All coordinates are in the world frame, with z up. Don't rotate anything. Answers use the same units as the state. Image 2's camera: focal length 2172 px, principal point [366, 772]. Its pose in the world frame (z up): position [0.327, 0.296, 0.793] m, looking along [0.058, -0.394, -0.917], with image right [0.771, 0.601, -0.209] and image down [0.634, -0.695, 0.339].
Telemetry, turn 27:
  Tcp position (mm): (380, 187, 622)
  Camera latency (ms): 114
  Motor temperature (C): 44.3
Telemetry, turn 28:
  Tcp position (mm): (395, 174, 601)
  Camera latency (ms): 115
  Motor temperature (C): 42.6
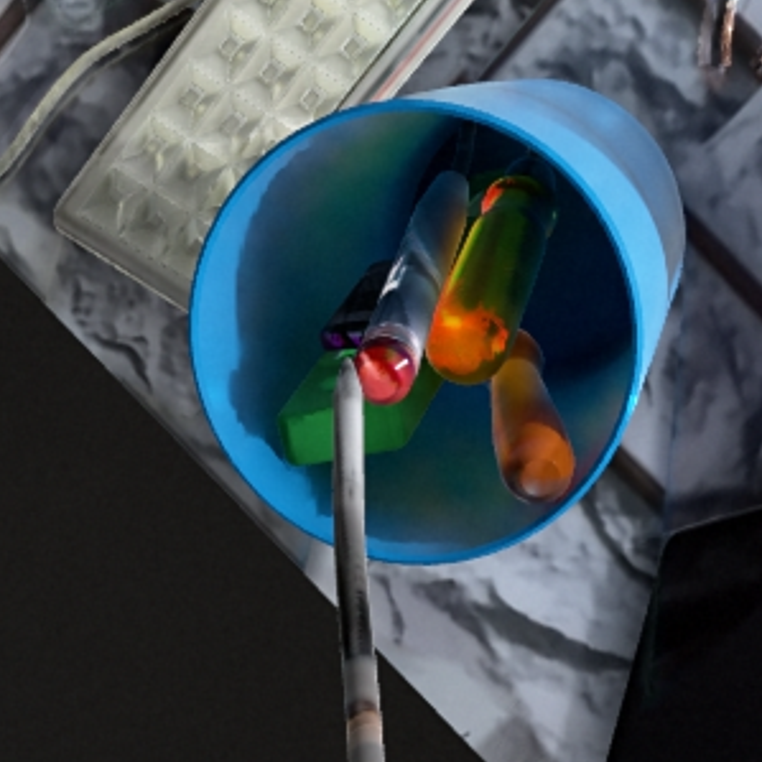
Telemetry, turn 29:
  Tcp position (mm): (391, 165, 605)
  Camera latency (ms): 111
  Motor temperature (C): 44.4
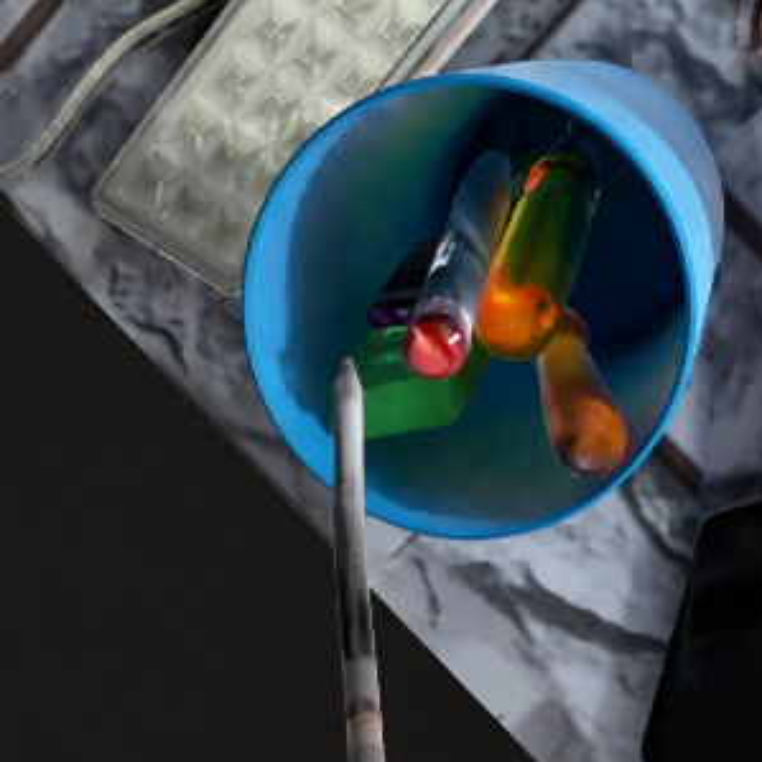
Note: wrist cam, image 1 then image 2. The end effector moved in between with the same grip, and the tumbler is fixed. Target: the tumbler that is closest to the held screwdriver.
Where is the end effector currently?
(391, 165, 605)
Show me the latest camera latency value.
111 ms
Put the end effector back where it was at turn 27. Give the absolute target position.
(380, 187, 622)
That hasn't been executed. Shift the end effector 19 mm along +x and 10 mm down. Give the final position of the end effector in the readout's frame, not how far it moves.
(410, 165, 595)
